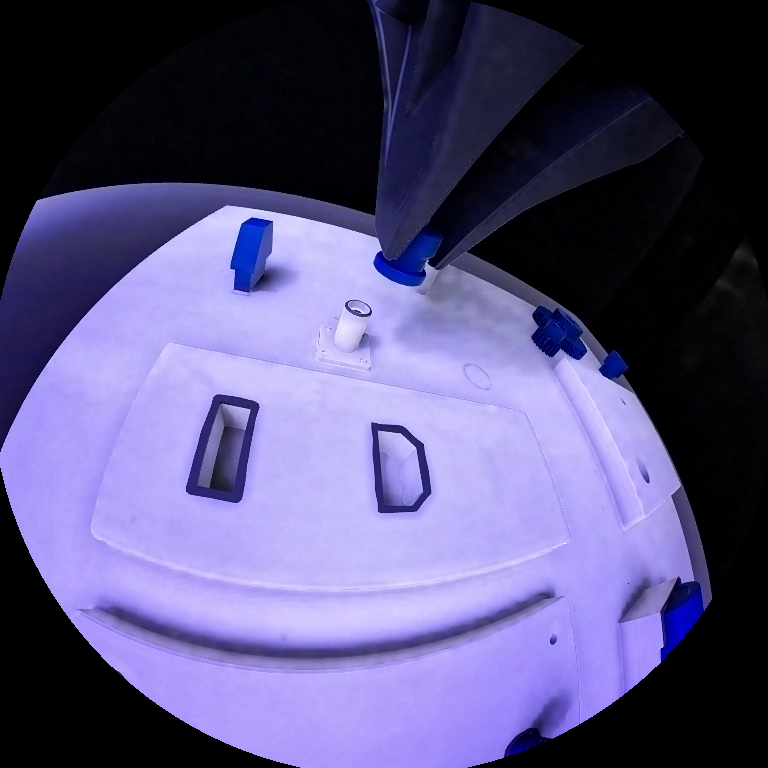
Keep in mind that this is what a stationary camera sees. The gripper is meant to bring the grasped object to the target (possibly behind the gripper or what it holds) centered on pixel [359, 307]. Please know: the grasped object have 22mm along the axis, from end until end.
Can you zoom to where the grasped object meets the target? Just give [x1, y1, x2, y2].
[280, 210, 450, 380]
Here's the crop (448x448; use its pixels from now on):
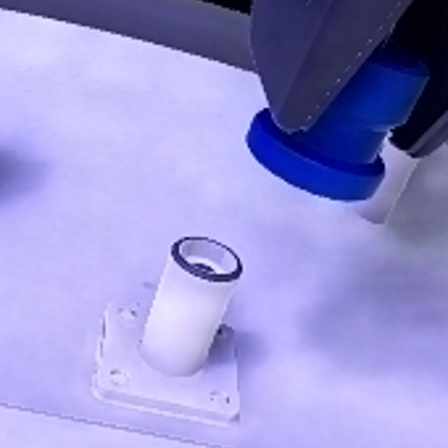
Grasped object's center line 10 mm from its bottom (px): x=349, y=83
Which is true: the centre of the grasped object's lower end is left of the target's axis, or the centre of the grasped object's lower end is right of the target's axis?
Right
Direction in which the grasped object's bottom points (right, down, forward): [-0.36, 0.62, 0.69]
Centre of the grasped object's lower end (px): x=310, y=165
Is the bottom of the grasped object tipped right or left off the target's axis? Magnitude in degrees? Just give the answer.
0°
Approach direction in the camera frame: [-0.36, 0.64, 0.68]
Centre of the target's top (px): x=208, y=255
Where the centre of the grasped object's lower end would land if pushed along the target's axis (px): x=261, y=272
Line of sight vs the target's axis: 60°
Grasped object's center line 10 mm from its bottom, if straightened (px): x=349, y=82
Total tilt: 1°
